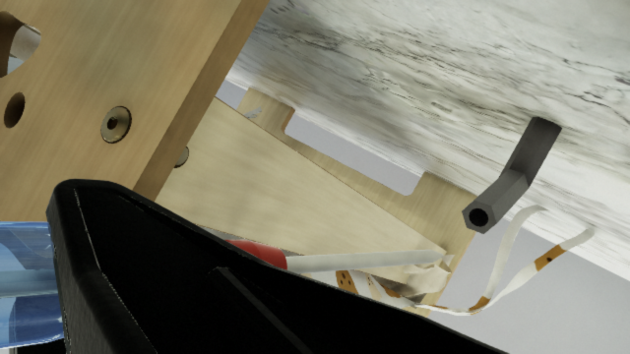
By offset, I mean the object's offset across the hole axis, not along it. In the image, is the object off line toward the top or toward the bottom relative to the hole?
Toward the bottom

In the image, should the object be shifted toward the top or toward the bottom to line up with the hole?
Toward the top

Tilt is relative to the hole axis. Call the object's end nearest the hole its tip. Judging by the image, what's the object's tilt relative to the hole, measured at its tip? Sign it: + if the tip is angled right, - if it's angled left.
11°

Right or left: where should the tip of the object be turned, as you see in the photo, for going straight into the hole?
left

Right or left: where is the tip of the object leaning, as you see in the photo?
right

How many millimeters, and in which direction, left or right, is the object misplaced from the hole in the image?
2 mm, left

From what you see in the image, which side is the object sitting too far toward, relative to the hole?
The left

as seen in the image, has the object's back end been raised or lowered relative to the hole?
it's been raised.
